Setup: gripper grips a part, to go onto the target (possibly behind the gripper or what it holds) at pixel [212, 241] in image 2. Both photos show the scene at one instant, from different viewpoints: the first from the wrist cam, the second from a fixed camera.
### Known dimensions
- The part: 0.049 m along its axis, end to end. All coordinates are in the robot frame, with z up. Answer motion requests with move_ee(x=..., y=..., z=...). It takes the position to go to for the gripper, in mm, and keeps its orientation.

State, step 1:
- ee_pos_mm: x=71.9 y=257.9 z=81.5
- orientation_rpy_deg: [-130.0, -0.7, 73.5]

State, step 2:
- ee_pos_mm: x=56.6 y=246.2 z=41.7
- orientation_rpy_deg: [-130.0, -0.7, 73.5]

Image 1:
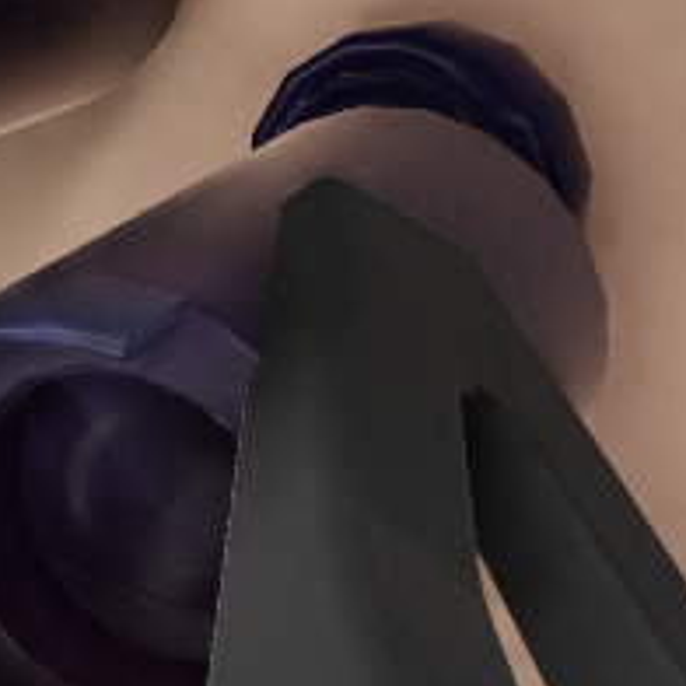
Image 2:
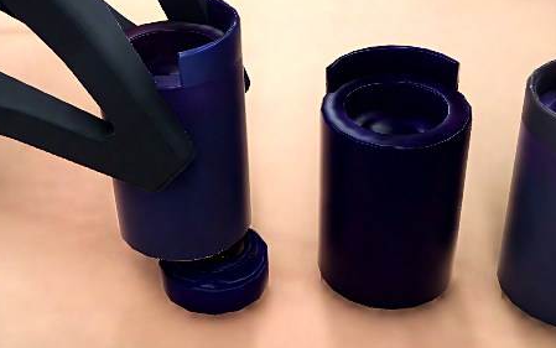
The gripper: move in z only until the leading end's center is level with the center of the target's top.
move_ee(x=56.6, y=246.2, z=38.2)
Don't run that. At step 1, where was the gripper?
x=71.9 y=257.9 z=81.5
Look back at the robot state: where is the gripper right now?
x=56.6 y=246.2 z=41.7
